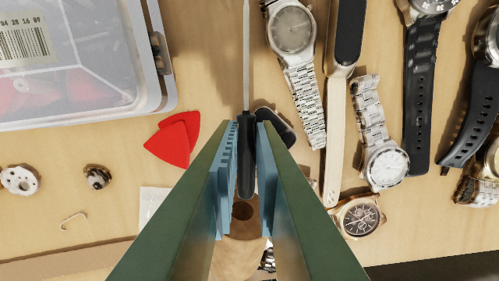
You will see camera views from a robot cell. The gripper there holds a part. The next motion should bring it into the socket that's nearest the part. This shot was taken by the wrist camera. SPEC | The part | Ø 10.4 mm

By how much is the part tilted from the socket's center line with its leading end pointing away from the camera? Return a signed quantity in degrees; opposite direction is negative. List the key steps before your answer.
Leading end at (245, 195)
50 mm back along its center line: (245, 110)
If it were straight, that would be at (264, 111)
The difference has a component of 0.5 px toward the camera
At about 0.46 px/mm, that's 0.5 / 0.46 = 1.1 mm
Its tail end leans asin(1.1 / 50) = 1° that way, so its leading end points away from the camera
=> 1
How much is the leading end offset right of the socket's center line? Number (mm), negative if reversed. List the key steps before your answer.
Leading end at (245, 195), socket at (241, 210)
Gap along the axis ≈ 11.1 mm
Pushed straight in, it lands at (242, 209)
Its miss has a component of 0.8 px right
Scale that way ≈ 1.65 px/mm
Offset = 0.8 / 1.65 = 0.5 mm
=> 0.5
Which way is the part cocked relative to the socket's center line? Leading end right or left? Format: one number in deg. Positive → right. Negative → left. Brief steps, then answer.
Leading end at (245, 195)
50 mm back along its center line: (245, 110)
If it were straight, that would be at (264, 111)
The difference has a component of 18.1 px left
At about 2.16 px/mm, that's 18.1 / 2.16 = 8.4 mm
Its tail end leans asin(8.4 / 50) = 10° that way, so its leading end points right
=> 10
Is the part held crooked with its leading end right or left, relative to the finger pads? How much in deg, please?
right, 1 degree
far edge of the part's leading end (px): (247, 190)
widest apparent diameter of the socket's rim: 24 px
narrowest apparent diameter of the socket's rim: 19 px
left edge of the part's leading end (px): (238, 194)
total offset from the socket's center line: 0.7 mm
